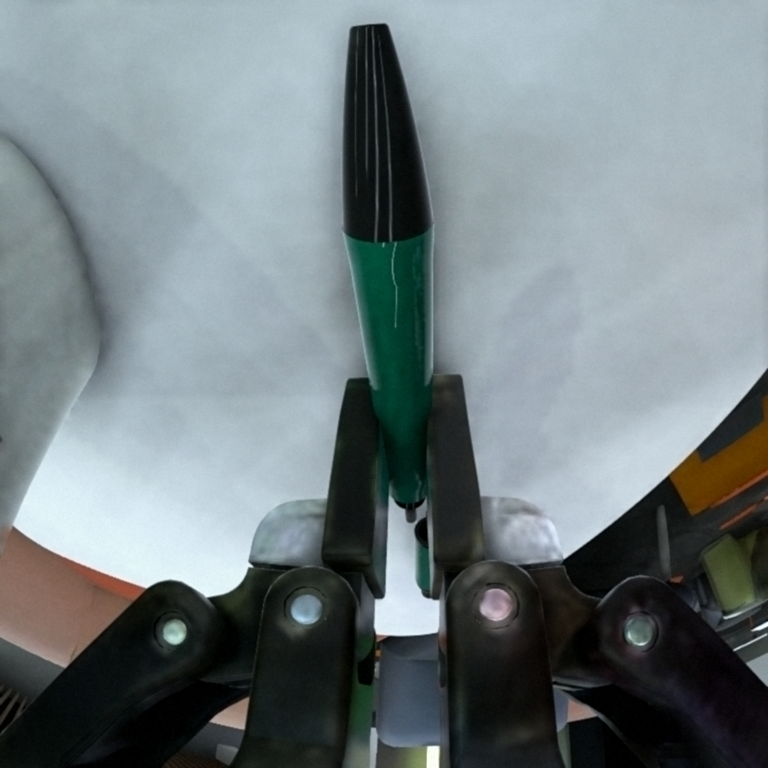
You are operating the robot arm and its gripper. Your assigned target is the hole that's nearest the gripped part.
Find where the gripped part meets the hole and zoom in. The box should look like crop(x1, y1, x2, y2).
crop(320, 450, 480, 610)
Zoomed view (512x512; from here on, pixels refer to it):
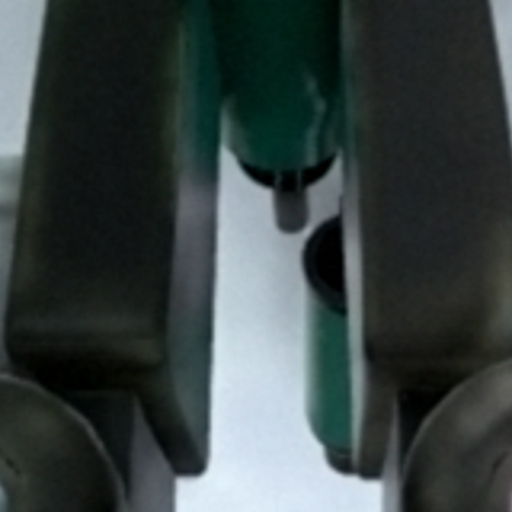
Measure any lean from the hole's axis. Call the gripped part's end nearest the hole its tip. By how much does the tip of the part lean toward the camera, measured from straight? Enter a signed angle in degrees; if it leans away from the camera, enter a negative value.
-10°
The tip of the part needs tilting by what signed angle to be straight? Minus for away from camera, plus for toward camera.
+10°
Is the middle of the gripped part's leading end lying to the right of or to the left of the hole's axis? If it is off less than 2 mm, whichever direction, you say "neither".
Left
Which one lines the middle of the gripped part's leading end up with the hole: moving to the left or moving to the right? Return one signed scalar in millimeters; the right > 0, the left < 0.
6.2
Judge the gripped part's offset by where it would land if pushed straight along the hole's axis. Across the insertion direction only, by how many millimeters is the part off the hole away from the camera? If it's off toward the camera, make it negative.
-3.4 mm
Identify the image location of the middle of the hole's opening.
[358, 257]
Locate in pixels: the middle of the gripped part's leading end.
[291, 218]
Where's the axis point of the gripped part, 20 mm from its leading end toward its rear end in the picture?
[284, 119]
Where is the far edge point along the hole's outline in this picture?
[357, 220]
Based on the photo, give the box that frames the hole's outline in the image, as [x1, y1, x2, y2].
[315, 221, 402, 294]
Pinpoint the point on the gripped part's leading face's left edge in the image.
[273, 218]
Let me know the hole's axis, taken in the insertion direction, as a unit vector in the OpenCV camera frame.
[0.08, 0.77, 0.63]
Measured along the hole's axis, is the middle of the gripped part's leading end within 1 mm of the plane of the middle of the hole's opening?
No
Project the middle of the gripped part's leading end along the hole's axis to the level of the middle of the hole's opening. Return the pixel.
[294, 288]
